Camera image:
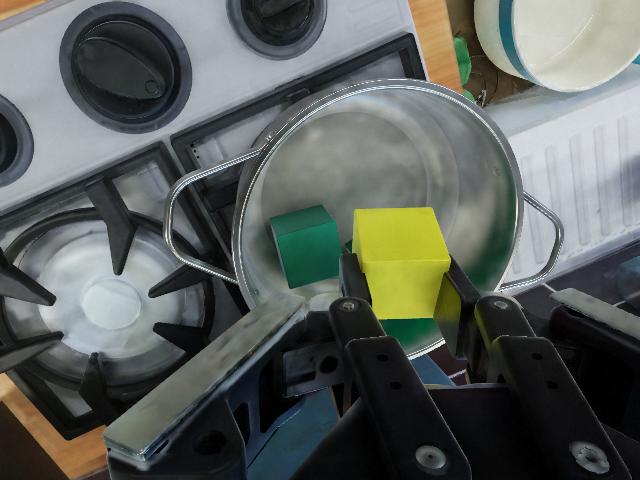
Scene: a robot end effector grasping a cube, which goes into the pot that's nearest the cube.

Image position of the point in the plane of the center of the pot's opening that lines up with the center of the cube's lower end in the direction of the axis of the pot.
(379,226)
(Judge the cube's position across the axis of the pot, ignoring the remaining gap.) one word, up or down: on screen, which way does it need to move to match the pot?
down
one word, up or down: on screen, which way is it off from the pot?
up
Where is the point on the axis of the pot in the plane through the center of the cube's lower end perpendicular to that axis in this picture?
(397,249)
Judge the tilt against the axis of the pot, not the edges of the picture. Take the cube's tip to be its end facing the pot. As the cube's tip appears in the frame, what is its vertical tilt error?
Tip tilted up
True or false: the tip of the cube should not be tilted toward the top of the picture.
True
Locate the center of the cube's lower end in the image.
(389,237)
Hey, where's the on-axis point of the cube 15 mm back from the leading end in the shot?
(395,263)
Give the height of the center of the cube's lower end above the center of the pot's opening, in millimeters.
12.4
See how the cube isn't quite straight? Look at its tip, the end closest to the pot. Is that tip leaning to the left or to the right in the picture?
Right
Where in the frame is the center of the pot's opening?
(386,238)
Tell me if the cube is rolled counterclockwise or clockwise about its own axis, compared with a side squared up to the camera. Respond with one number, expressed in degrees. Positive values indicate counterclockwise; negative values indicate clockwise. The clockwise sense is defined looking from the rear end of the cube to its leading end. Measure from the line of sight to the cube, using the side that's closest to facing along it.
-14.9
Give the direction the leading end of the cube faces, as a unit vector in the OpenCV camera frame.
[-0.03, -0.65, 0.76]
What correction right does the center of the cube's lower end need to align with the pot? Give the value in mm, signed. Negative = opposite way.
3.4
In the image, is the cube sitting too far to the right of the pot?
No
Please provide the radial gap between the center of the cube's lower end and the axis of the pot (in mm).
6.5
